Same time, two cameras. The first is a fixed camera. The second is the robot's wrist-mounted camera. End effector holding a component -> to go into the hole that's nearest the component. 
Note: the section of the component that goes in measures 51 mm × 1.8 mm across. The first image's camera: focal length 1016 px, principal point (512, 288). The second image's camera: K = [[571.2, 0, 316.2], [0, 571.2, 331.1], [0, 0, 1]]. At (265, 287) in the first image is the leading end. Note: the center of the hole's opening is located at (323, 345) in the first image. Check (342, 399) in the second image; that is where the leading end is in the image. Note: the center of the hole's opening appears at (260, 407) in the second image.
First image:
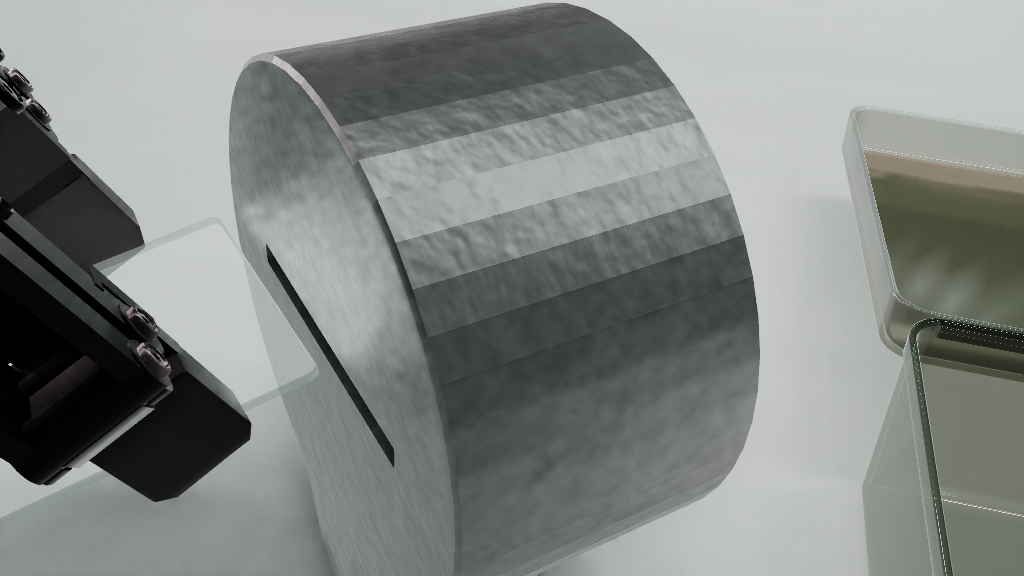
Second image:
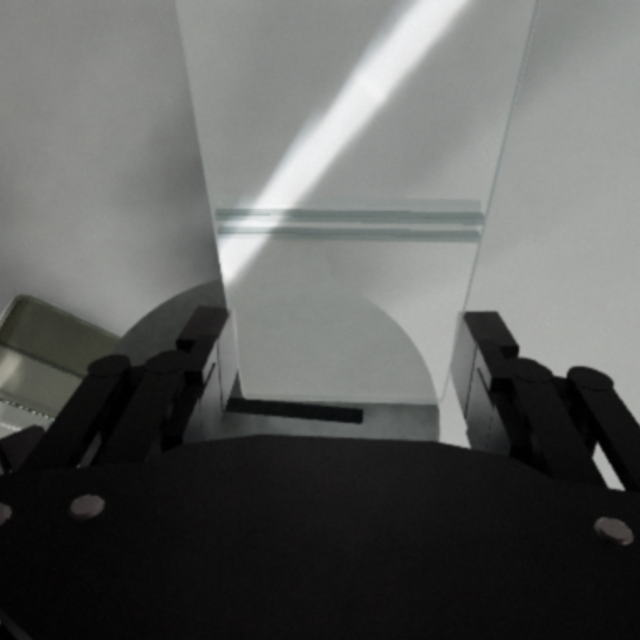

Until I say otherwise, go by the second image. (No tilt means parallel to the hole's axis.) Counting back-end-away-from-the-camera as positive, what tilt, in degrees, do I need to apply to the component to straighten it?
-9.6 degrees
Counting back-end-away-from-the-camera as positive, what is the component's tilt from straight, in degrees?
9.6 degrees
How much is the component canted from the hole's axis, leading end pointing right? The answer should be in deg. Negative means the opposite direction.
-0.8
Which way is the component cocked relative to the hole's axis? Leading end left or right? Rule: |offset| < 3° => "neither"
neither
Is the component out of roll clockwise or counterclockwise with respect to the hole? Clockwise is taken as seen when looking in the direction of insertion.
counterclockwise
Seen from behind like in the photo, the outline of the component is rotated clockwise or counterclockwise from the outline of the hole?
counterclockwise
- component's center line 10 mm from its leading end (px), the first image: (211, 311)
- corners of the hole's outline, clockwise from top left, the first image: (265, 242), (394, 449), (394, 469), (267, 261)
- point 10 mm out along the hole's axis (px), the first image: (263, 363)
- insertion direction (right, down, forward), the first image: [0.86, -0.27, 0.43]
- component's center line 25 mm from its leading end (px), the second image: (344, 331)
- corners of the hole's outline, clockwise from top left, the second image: (161, 390), (363, 409), (362, 424), (157, 405)
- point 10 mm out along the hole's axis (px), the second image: (256, 388)
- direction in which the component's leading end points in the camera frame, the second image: [0.01, 0.70, 0.72]
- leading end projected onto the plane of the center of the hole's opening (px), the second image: (341, 404)
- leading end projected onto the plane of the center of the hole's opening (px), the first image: (279, 283)
